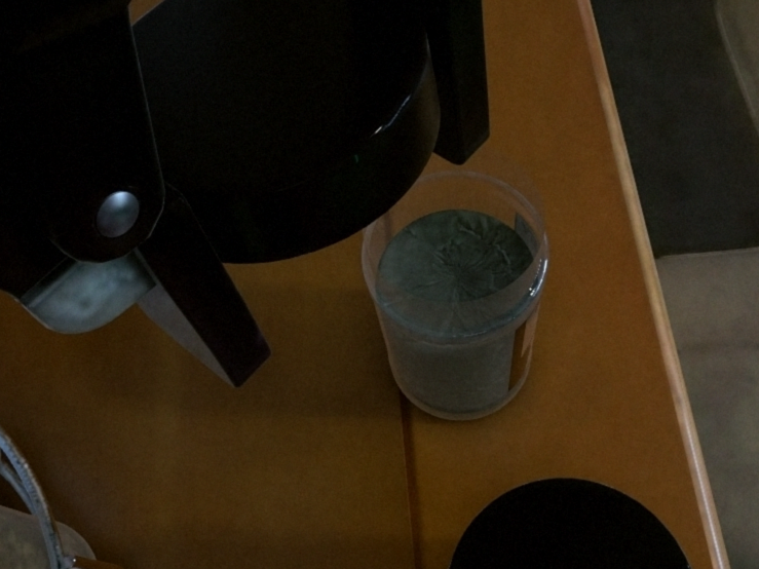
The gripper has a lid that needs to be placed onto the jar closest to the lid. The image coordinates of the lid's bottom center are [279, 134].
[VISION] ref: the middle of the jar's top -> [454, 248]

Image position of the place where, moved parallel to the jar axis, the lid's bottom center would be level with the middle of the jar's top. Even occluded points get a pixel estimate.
[355, 336]
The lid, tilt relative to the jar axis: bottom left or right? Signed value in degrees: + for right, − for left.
3.0
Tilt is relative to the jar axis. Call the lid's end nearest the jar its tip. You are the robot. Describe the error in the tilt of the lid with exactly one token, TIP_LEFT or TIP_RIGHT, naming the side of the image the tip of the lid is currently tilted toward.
TIP_RIGHT
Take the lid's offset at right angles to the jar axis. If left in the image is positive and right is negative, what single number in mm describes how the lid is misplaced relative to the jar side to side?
+25.8 mm
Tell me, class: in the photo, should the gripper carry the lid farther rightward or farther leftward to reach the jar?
It should carry it farther rightward.
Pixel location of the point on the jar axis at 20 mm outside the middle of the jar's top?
[451, 205]
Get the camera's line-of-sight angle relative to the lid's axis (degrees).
48.6°
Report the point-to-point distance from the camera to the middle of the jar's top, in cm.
19.3 cm
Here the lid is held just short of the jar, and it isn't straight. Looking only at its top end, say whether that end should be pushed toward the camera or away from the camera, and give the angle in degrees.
Toward the camera, 11.2°
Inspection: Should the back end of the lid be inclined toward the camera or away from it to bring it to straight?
The back end should be inclined 11.2° toward the camera.
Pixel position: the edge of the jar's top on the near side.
[473, 334]
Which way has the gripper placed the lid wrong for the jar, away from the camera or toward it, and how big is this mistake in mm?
Toward the camera, 17.2 mm.
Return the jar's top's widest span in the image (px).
187 px
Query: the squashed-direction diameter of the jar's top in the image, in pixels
165 px
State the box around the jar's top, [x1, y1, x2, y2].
[362, 168, 548, 334]
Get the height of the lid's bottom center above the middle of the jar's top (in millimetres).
78.7 mm
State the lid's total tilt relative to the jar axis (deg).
11.6°
